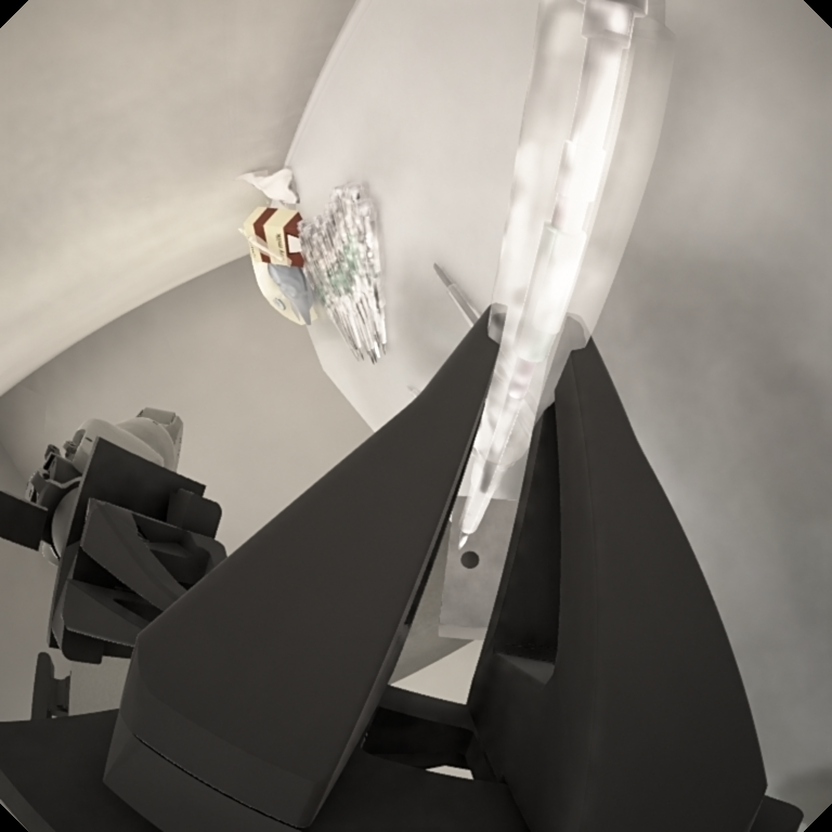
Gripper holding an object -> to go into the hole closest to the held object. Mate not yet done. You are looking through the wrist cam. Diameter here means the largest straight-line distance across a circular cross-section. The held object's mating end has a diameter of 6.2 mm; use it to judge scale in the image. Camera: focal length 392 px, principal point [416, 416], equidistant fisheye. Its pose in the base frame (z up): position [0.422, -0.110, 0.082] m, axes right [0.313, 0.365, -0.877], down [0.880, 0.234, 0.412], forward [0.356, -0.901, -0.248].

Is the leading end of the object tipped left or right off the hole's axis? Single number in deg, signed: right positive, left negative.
-4.7

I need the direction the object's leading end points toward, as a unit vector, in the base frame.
[0.82, -0.55, 0.12]

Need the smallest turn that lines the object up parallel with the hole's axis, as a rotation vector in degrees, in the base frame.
[4, 5, 0]

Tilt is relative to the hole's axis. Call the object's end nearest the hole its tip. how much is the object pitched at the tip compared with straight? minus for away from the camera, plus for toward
+4.7°

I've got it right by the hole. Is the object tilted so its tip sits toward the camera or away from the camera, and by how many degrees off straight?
Tip toward the camera, 4.7°

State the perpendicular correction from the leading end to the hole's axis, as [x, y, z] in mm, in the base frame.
[2.0, 3.0, -3.0]

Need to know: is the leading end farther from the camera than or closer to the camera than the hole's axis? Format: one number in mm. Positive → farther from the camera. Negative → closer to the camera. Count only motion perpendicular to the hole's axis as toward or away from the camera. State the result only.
0.6

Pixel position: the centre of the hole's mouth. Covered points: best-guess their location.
[470, 559]

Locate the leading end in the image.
[460, 544]

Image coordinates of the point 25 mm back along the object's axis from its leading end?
[472, 513]

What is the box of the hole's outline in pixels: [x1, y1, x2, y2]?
[460, 550, 479, 568]

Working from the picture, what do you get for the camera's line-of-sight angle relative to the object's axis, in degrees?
23.1

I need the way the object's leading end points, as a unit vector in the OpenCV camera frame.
[-0.05, 0.64, 0.76]

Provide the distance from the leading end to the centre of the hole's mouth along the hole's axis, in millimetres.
15.2

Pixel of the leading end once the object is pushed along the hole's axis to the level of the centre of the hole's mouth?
[458, 556]

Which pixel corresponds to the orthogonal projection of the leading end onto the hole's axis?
[473, 548]
